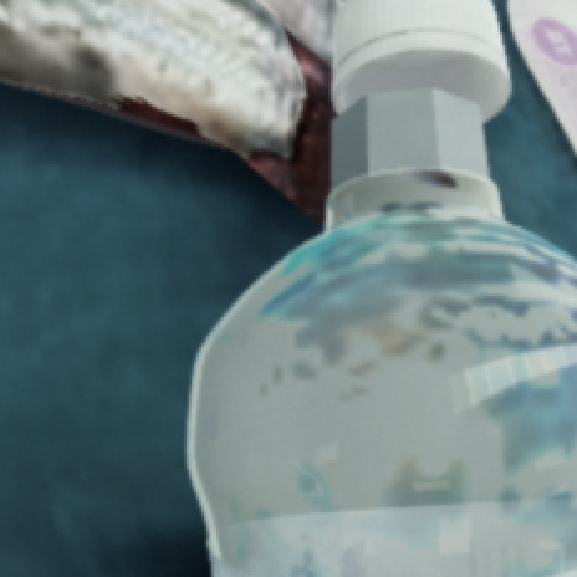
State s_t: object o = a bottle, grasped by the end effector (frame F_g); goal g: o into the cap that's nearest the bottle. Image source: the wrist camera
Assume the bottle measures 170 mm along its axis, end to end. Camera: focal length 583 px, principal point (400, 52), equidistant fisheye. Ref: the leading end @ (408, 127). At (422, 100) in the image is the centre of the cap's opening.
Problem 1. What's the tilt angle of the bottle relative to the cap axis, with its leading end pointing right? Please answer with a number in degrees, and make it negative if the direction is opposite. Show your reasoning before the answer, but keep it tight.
Leading end at (408, 127)
50 mm back along its center line: (427, 453)
If it were straight, that would be at (432, 453)
The difference has a component of 4.6 px left
At about 7.61 px/mm, that's 4.6 / 7.61 = 0.6 mm
Its rear end leans asin(0.6 / 50) = 1° that way, so its leading end points right
Answer: 1
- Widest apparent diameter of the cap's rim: 164 px
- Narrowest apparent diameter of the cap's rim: 84 px
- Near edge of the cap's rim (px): (419, 53)
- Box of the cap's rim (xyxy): [340, 53, 503, 138]
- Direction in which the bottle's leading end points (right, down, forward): [-0.05, -0.81, 0.59]
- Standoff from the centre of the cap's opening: 5.8 mm
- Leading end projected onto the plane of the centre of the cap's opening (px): (406, 97)
